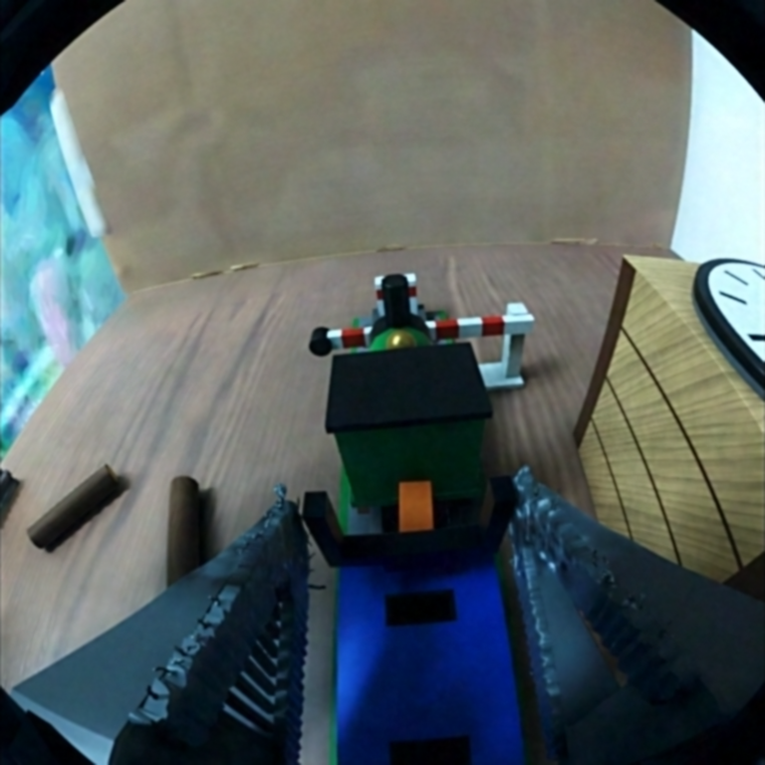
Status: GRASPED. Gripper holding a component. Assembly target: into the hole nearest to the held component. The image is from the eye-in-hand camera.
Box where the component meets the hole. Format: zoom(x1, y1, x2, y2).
zoom(290, 480, 480, 670)
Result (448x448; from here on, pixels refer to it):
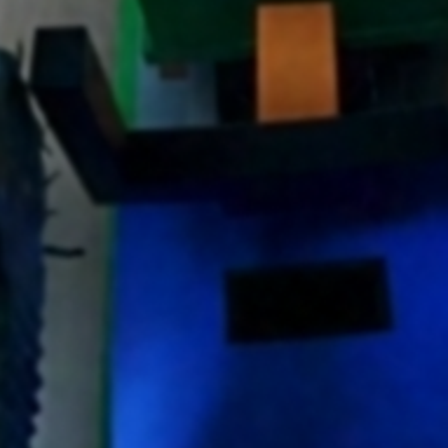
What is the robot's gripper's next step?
Shift the component 0.6 mm to the right and 14.8 mm toward the viewer. Then push it straight in.
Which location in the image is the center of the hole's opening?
(307, 301)
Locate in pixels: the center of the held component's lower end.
(292, 194)
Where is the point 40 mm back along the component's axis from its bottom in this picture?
(280, 56)
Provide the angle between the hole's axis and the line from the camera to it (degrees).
15°
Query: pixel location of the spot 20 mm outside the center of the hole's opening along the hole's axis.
(303, 262)
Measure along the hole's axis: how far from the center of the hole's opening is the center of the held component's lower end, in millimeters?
Can't tell exactly from nearly end-on: probably 0 to 13 mm. A look from the side would settle it.
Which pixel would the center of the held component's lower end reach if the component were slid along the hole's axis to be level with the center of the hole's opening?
(294, 210)
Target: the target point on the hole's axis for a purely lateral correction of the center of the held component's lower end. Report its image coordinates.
(306, 289)
